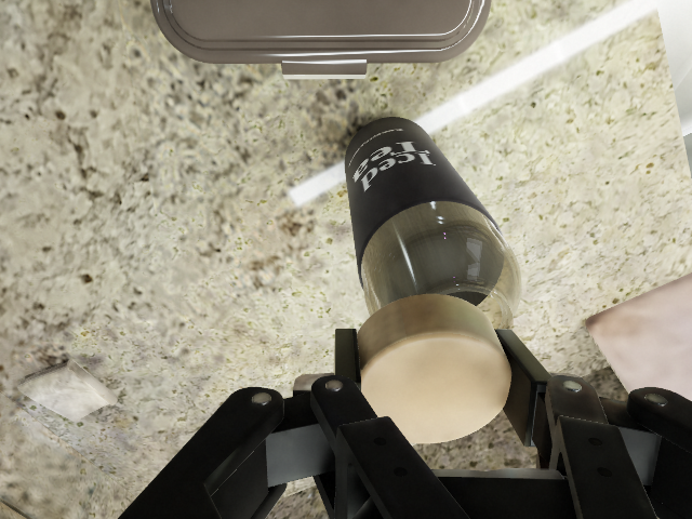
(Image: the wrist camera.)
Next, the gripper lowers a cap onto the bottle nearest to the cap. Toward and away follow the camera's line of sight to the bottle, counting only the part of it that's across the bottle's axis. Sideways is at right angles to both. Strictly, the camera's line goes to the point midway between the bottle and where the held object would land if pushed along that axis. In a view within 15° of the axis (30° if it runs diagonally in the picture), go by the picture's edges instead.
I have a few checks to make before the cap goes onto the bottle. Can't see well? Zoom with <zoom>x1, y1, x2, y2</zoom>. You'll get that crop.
<zoom>280, 160, 620, 500</zoom>
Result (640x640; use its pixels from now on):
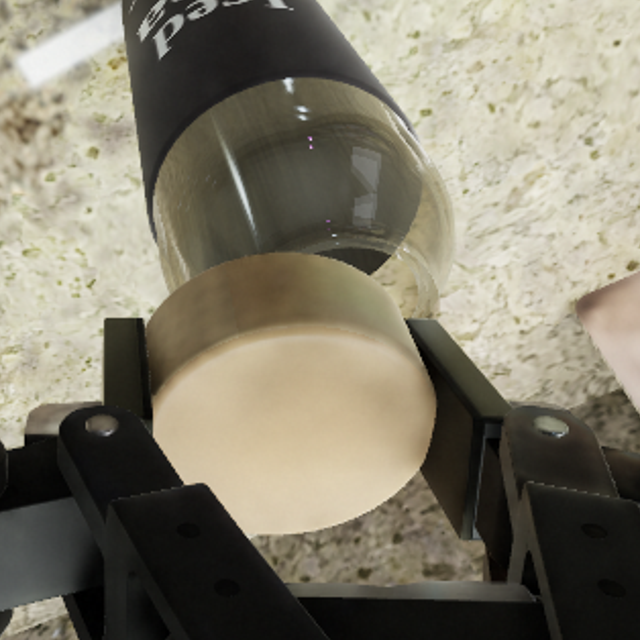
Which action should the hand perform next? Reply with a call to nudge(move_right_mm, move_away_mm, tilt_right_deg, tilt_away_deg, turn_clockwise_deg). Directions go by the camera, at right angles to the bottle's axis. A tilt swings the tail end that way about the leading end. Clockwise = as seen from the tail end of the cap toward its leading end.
nudge(14.4, 8.4, 2, -1, 0)
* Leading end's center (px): [269, 356]
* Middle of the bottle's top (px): [338, 324]
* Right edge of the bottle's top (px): [439, 292]
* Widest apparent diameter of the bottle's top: 208 px
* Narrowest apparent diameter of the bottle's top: 159 px
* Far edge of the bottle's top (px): [361, 397]
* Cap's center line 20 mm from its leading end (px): [288, 437]
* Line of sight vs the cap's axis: 43°
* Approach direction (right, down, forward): [-0.04, -0.48, 0.87]
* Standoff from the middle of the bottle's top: 12.4 mm
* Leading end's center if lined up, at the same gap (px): [354, 365]
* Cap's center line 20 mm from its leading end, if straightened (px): [291, 434]
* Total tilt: 3°
